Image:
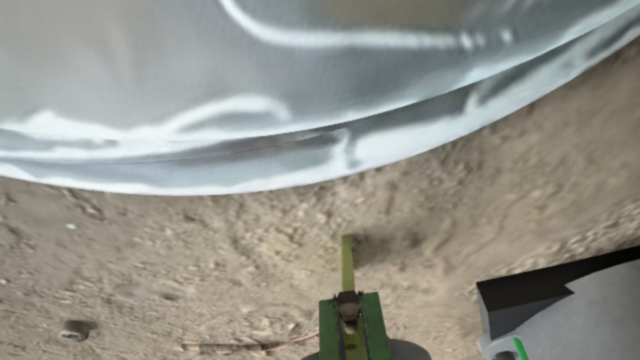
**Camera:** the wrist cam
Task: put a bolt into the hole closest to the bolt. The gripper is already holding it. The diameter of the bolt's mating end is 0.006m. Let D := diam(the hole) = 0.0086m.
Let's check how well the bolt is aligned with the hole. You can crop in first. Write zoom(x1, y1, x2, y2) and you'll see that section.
zoom(310, 260, 410, 360)
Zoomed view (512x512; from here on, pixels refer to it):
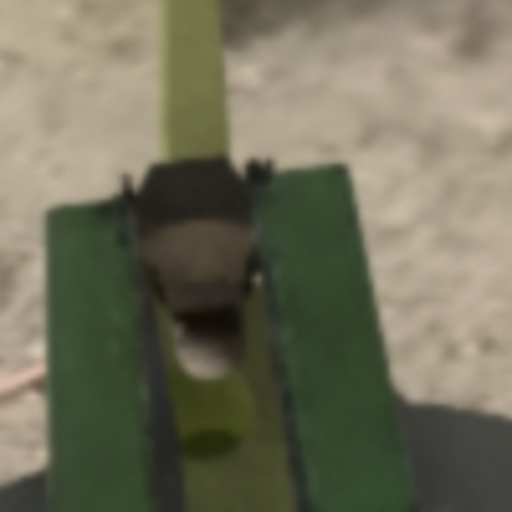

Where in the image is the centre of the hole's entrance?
(202, 407)

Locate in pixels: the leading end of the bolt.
(210, 345)

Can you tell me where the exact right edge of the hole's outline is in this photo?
(253, 401)

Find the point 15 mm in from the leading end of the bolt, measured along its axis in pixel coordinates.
(201, 273)

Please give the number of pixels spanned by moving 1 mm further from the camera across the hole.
12.0

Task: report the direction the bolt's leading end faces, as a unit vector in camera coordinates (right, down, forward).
[0.10, 0.66, 0.74]

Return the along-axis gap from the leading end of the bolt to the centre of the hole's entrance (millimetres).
2 mm

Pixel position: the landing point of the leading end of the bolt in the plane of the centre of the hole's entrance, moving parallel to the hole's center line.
(211, 358)

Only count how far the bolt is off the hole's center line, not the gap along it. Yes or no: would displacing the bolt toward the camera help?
Yes

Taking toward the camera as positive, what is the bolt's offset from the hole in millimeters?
-4 mm
